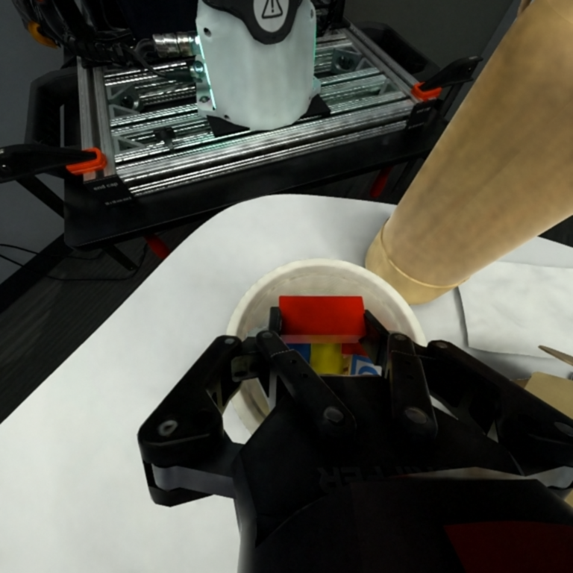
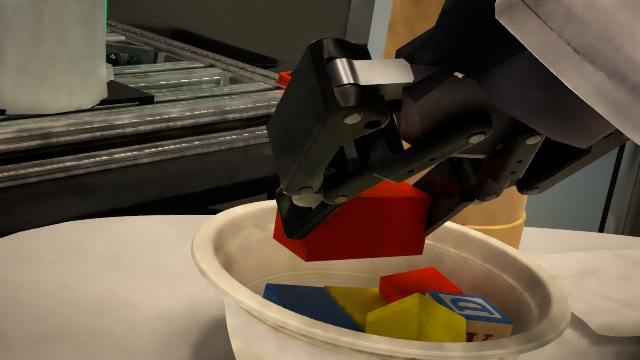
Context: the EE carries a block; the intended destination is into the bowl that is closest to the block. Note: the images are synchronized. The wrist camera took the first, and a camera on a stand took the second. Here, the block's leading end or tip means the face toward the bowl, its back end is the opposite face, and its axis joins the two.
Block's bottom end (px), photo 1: (316, 325)
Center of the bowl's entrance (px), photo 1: (326, 346)
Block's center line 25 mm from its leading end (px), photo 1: (322, 315)
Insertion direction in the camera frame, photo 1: [-0.02, 0.41, 0.91]
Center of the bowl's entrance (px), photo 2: (382, 262)
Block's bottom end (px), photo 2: (348, 247)
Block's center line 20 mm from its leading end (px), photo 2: (356, 202)
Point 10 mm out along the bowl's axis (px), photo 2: (386, 240)
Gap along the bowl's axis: 1.0 mm
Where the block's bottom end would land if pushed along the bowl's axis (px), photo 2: (347, 249)
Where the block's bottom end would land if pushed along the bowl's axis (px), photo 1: (316, 326)
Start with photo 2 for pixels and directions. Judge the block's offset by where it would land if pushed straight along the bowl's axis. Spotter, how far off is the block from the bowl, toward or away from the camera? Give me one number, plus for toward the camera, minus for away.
-8.1 mm
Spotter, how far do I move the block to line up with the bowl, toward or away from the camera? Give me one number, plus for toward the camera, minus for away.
+8.1 mm
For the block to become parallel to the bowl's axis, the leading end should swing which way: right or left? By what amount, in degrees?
Left, 0.4°
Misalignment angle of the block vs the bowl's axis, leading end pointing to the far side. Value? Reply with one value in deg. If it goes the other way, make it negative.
-2.0
